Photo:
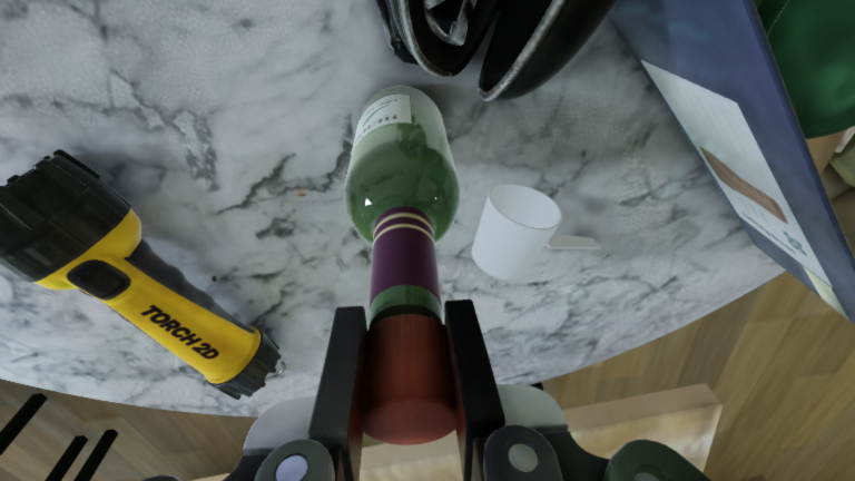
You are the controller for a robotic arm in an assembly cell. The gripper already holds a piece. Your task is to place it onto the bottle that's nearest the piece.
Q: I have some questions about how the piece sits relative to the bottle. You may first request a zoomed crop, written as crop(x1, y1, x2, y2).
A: crop(300, 250, 510, 460)
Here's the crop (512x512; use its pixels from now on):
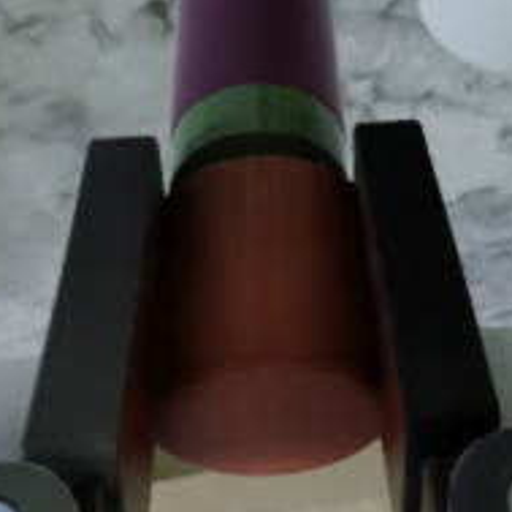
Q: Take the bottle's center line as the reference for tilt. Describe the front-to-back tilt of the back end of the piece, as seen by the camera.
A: Leaning away from the camera
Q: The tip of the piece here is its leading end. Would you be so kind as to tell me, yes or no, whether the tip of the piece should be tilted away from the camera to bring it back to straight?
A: Yes
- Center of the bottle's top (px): (259, 197)
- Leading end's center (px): (263, 225)
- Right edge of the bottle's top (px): (350, 193)
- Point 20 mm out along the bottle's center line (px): (263, 356)
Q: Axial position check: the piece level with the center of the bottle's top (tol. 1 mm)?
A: No
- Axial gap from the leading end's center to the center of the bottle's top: 4.3 mm
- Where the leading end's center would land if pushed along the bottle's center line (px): (262, 195)
